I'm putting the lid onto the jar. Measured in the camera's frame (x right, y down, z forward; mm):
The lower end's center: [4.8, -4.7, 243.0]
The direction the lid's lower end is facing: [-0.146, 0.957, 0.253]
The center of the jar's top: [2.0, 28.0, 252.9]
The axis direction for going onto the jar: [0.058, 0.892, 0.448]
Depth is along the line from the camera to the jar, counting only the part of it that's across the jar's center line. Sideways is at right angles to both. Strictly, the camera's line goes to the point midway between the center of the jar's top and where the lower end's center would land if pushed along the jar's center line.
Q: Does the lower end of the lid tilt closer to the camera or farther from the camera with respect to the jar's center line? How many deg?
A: closer, 12°
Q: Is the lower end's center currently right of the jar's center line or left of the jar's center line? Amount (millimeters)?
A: right, 4.8 mm
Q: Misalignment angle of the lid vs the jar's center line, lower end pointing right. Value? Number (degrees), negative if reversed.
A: -12
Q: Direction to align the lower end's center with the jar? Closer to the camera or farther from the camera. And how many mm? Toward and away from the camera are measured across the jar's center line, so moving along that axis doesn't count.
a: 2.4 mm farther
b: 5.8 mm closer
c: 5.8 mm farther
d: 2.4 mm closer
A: b
